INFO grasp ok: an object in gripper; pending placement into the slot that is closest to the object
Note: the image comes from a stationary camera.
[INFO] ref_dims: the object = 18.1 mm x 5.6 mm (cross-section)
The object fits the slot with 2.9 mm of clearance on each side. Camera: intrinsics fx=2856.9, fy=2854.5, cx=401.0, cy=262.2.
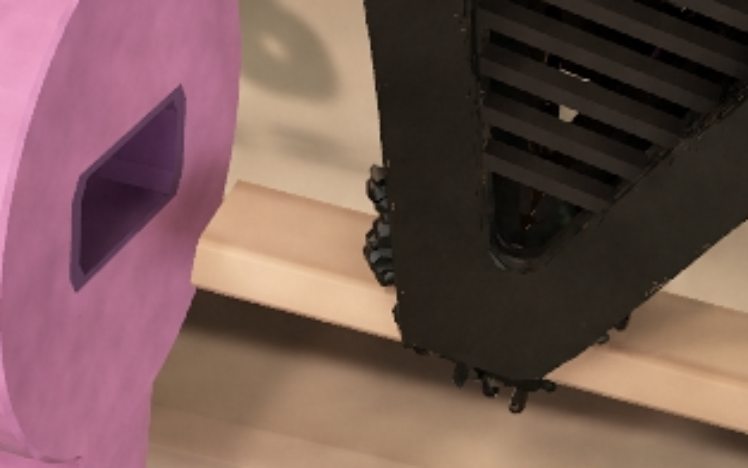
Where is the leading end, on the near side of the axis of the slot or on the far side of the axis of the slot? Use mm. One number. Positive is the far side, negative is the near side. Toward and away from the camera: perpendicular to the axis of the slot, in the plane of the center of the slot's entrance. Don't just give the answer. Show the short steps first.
Leading end at x=215, y=231, slot at x=129, y=186
Gap along the axis ≈ 11.7 mm
Pushed straight in, it lands at x=112, y=206
Its miss has a component of 12.0 px to the near side
Scale that way ≈ 3.46 px/mm
Offset = 12.0 / 3.46 = 3.5 mm
Answer: -3.5
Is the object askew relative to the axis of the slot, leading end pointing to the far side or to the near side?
near side
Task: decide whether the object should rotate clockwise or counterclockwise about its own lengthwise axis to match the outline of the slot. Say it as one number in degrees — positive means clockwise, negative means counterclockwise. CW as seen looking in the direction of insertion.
-5
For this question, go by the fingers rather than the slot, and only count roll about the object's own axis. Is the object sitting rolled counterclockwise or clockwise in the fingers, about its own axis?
clockwise
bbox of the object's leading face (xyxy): [191, 179, 238, 285]
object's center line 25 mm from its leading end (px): x=447, y=292
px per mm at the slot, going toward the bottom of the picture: 9.4
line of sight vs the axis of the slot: 69 degrees
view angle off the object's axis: 81 degrees
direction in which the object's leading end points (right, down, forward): [-0.96, -0.25, 0.09]
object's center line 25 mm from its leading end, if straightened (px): x=441, y=286
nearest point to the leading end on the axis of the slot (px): x=231, y=210
